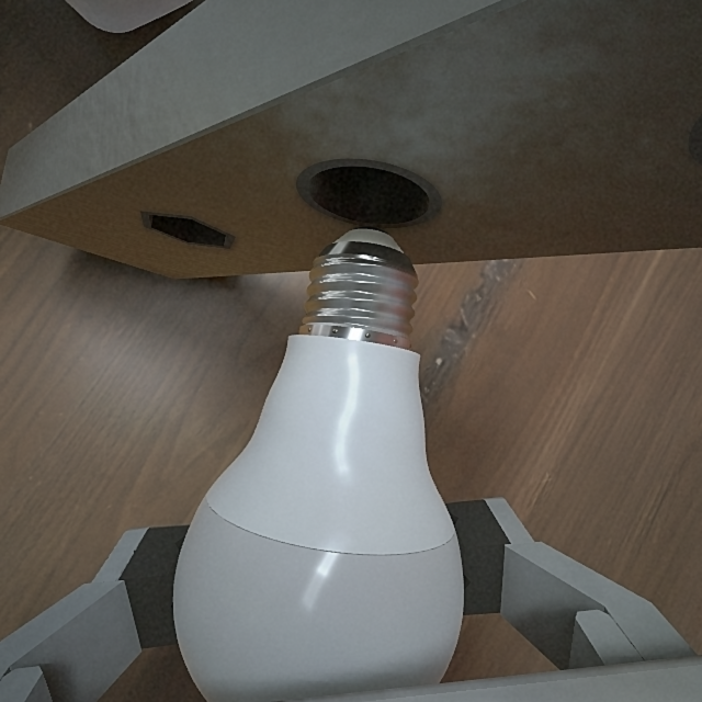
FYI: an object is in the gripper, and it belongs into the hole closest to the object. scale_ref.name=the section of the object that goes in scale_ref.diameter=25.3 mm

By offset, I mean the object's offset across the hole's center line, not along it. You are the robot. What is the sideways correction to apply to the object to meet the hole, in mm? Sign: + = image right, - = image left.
-1.7 mm
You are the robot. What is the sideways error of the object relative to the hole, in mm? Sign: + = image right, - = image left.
+1.7 mm
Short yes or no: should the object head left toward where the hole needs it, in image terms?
Yes
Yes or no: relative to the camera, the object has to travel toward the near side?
Yes
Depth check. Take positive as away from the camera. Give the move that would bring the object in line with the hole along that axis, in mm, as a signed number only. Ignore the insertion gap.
-3.9
